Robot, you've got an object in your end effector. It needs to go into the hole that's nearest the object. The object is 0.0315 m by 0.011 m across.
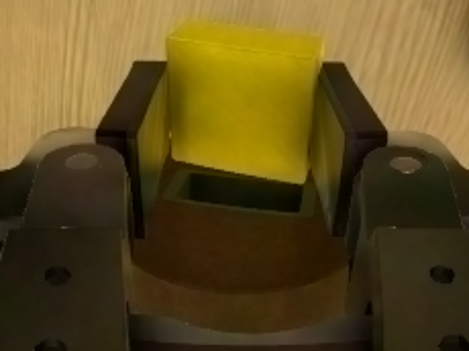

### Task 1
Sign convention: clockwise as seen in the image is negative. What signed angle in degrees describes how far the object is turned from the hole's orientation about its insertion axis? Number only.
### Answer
-4

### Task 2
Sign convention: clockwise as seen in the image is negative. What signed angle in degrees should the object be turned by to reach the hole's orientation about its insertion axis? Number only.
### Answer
4

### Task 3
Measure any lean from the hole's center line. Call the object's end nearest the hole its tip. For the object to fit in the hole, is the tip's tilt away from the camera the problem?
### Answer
Yes

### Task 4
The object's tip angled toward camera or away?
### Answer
away

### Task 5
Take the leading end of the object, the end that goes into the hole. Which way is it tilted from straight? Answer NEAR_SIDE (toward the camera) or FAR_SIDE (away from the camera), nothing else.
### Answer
FAR_SIDE

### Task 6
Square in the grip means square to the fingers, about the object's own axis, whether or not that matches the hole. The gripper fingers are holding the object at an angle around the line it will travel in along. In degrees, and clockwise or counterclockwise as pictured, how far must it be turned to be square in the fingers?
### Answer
16 degrees, counterclockwise

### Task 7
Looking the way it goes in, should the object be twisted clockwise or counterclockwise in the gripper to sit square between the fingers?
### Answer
It should be twisted counterclockwise in the gripper.

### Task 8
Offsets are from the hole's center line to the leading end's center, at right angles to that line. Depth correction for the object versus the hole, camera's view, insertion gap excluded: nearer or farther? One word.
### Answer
farther

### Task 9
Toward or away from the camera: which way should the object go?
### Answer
Away from the camera
